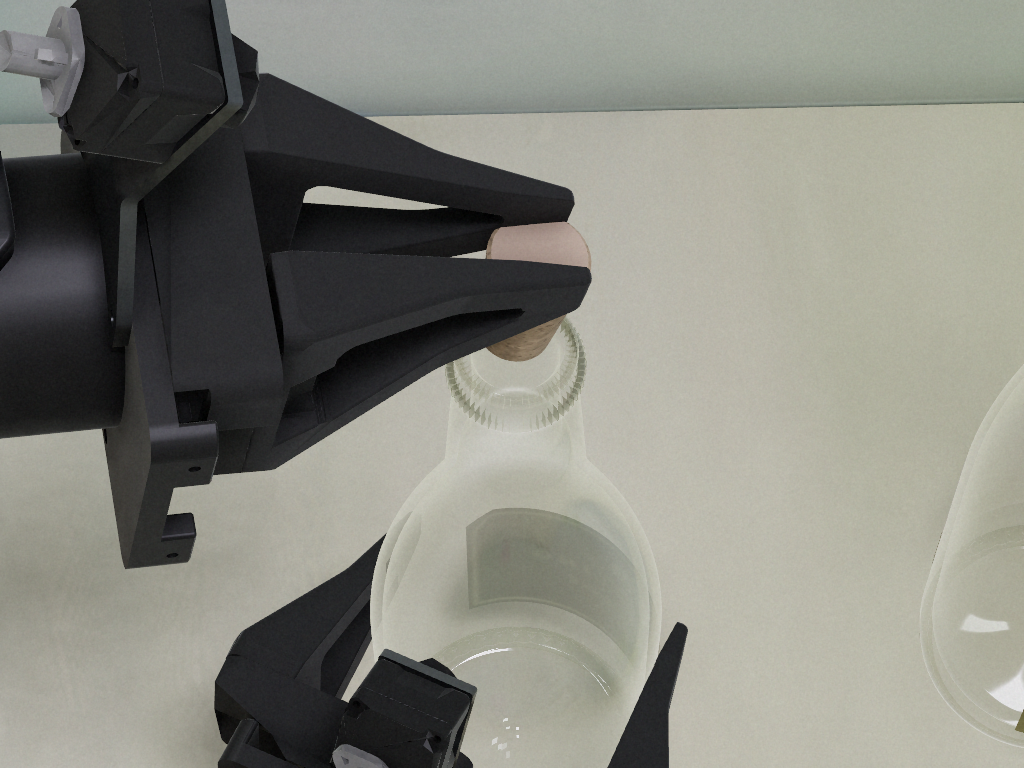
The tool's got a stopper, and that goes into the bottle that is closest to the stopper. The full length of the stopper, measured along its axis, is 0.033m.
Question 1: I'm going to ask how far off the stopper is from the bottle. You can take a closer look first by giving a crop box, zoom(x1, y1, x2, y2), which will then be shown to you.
zoom(370, 220, 610, 460)
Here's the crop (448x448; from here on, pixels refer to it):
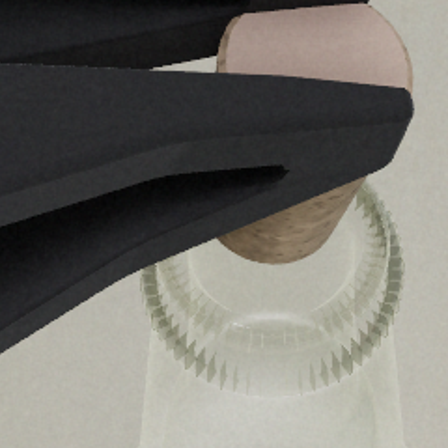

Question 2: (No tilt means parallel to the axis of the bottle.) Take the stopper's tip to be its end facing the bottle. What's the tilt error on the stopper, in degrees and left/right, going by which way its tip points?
10° left

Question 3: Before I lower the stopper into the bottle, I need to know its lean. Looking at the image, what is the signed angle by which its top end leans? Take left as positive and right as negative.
-10°

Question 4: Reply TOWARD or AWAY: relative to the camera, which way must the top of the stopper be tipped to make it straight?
TOWARD

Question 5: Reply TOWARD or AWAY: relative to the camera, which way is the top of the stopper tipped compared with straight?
AWAY

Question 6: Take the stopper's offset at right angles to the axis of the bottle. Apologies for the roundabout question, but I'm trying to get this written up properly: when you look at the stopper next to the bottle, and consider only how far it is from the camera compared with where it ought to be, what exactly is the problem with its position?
It's too far from the camera

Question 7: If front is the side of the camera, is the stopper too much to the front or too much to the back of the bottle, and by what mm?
Too much to the back, 2 mm.
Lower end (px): (267, 205)
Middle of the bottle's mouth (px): (271, 233)
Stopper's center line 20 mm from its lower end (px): (296, 124)
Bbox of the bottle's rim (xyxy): [180, 151, 363, 317]
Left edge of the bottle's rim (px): (178, 233)
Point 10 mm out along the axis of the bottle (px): (271, 197)
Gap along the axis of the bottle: 5 mm
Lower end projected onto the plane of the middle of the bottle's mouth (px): (267, 221)
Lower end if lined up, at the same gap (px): (271, 217)
